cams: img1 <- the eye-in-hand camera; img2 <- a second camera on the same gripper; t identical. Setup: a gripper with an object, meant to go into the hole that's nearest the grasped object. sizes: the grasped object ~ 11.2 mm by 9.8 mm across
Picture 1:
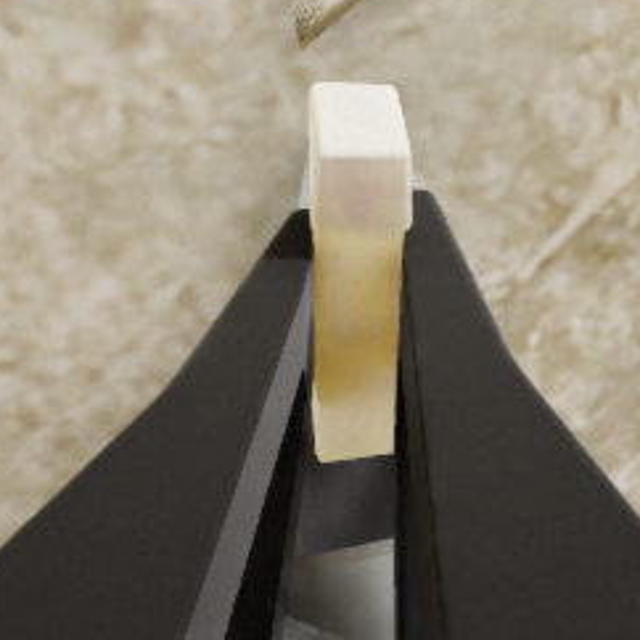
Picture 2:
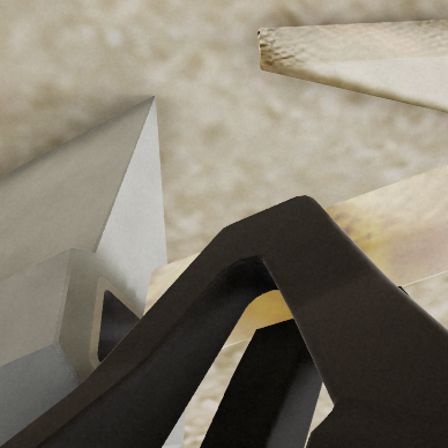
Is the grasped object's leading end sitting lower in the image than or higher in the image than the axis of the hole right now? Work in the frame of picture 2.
higher
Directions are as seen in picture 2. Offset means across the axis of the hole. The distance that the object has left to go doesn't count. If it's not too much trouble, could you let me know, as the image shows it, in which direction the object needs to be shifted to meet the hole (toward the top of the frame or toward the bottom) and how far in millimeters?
Toward the bottom of the frame, 2.2 mm
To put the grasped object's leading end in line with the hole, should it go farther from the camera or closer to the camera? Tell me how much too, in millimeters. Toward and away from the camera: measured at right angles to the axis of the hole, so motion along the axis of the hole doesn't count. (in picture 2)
closer, 3.4 mm
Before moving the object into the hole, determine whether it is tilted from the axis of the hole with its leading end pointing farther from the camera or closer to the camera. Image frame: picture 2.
farther
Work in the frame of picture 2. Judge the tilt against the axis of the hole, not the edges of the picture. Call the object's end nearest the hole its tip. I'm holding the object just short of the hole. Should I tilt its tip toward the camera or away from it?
Toward the camera.
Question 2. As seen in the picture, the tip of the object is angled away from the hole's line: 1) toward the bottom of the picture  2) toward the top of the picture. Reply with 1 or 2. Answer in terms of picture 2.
2
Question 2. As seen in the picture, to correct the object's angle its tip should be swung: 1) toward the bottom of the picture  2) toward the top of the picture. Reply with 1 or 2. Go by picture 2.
1
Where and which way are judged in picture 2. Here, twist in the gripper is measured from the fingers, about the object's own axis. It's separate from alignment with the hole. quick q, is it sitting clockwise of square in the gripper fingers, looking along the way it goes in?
no
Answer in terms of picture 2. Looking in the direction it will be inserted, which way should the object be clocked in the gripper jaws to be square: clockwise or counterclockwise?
Clockwise
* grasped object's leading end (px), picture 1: x=360, y=418
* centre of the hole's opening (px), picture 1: x=358, y=485
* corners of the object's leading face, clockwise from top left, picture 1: x=310, y=384, x=402, y=370, x=413, y=454, x=314, y=470
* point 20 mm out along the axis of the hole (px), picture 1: x=358, y=353
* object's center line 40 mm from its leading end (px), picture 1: x=360, y=164
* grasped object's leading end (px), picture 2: x=164, y=316
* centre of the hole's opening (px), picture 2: x=130, y=347
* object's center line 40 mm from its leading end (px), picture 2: x=415, y=229
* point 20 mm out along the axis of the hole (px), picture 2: x=248, y=298
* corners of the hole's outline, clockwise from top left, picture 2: x=105, y=286, x=160, y=337, x=155, y=409, x=95, y=359
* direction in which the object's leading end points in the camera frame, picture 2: [-0.85, 0.35, 0.40]
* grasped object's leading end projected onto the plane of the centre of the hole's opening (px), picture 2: x=135, y=328
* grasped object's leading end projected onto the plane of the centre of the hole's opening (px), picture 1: x=360, y=450
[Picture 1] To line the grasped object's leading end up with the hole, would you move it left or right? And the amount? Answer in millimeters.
left, 0.3 mm
